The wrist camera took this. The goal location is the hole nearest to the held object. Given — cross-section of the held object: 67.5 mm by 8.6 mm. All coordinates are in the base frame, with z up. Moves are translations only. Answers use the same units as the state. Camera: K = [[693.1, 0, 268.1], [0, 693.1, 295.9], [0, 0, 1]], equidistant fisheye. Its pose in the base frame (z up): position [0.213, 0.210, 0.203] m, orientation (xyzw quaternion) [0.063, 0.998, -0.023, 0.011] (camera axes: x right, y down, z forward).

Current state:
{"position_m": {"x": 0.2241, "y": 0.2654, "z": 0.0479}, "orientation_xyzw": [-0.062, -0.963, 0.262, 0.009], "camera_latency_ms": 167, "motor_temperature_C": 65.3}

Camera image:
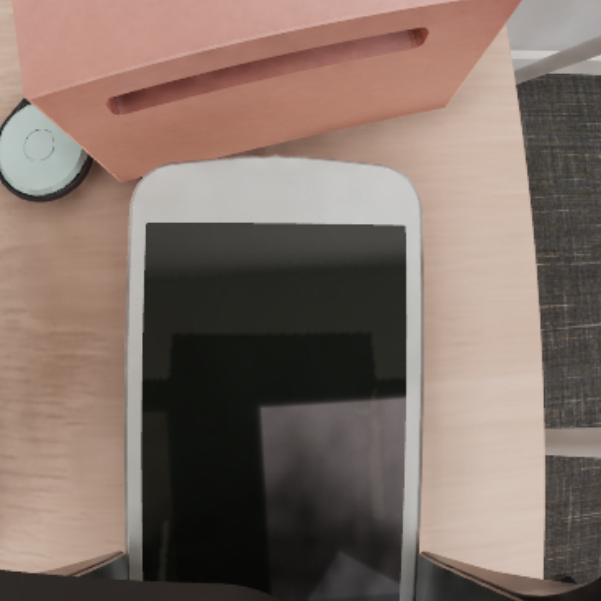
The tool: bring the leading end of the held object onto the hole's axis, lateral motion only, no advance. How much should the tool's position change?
{"x": -0.0022, "y": -0.0002, "z": 0.0171}

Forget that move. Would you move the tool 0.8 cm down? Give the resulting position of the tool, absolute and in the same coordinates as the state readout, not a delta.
{"x": 0.2241, "y": 0.2654, "z": 0.0399}

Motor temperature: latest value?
65.3 C
